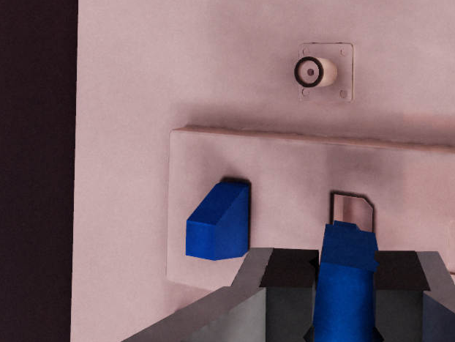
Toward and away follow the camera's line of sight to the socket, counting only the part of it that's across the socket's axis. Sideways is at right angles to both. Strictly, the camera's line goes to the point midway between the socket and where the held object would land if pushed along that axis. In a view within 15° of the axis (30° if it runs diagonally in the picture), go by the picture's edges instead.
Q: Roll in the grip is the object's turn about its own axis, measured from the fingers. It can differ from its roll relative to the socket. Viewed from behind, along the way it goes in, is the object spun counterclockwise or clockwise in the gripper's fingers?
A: clockwise
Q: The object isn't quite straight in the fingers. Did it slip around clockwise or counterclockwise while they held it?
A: It slipped around clockwise, 9 degrees.
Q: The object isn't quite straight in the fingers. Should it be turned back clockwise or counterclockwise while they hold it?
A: It should be turned back counterclockwise, 9 degrees.
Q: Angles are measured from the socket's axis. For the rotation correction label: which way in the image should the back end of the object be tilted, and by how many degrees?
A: Left, 14°
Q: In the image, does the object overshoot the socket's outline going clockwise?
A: Yes.
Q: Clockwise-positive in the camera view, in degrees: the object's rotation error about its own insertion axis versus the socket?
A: 8°
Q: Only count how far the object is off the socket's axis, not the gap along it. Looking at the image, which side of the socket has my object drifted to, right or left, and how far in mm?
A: Right, 1.0 mm
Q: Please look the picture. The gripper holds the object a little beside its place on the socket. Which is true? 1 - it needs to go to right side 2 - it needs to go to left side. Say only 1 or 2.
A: 2
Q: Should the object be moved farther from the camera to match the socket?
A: No
